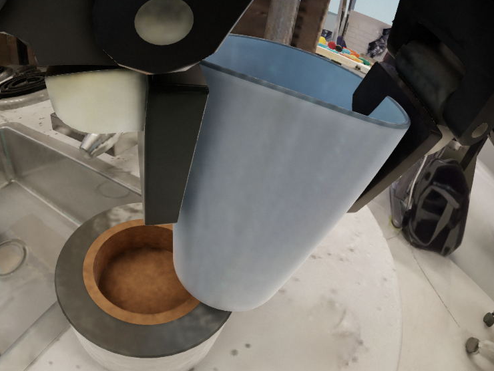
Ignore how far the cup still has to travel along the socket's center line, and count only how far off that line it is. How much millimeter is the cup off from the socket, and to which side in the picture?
28.2 mm to the right
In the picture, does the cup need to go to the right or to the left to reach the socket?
It needs to go to the left.
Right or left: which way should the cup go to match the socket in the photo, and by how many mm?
Left, 28.2 mm
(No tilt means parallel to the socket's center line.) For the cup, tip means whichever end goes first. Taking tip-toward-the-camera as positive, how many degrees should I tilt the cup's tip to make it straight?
1.9 degrees
